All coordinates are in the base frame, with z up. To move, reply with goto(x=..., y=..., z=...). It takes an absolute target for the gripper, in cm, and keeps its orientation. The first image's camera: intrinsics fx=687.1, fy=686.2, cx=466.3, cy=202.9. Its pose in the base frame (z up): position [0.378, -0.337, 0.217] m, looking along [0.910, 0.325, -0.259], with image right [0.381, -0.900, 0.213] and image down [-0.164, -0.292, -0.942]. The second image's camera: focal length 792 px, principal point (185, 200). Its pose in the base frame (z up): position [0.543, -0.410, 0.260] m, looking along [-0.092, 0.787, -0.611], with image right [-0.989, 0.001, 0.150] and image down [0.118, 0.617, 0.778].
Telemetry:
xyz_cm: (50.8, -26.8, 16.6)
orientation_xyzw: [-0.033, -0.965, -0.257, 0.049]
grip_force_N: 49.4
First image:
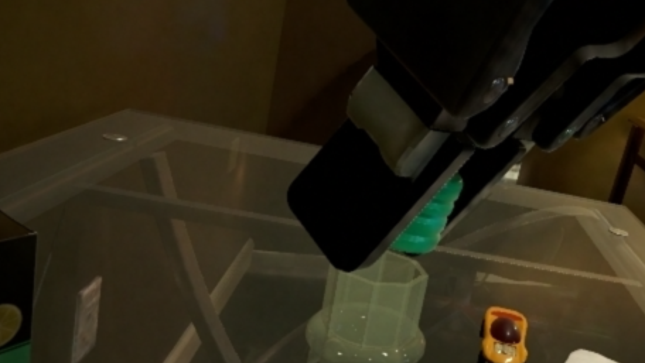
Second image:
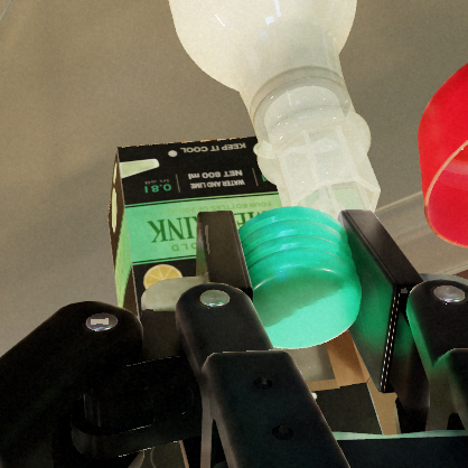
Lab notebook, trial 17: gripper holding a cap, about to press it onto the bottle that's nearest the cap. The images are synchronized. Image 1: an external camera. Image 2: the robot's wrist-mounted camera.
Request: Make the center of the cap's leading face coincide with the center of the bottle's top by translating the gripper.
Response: goto(x=49.8, y=-27.5, z=16.2)
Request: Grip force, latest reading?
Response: 49.4 N
